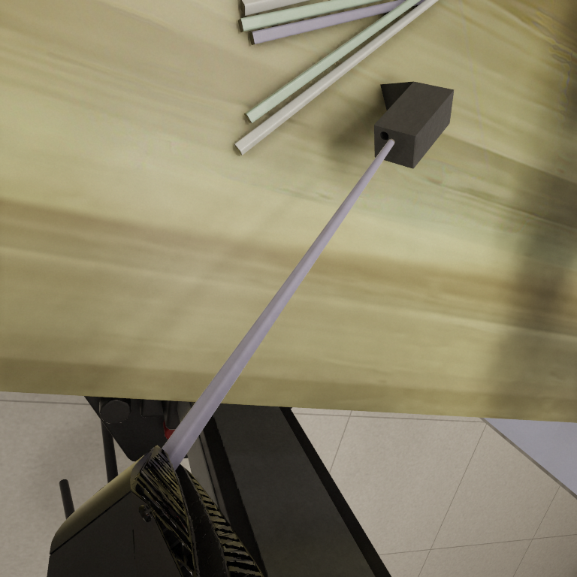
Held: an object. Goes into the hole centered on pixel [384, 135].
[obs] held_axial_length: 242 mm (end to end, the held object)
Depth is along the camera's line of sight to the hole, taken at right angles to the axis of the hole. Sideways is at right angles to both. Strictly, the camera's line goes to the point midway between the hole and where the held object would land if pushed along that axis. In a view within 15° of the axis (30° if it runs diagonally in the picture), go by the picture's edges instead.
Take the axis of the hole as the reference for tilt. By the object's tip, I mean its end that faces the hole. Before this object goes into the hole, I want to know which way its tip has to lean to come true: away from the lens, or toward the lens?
Toward the lens
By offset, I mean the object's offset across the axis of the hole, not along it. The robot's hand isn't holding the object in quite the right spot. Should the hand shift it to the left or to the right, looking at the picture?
It should shift it to the left.
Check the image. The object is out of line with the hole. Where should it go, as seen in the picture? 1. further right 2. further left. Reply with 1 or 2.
2
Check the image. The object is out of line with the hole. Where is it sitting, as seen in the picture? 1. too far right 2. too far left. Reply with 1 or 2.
1
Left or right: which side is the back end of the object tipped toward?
Right
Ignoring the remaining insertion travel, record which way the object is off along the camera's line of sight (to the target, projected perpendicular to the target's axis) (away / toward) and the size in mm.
Toward, 9.5 mm
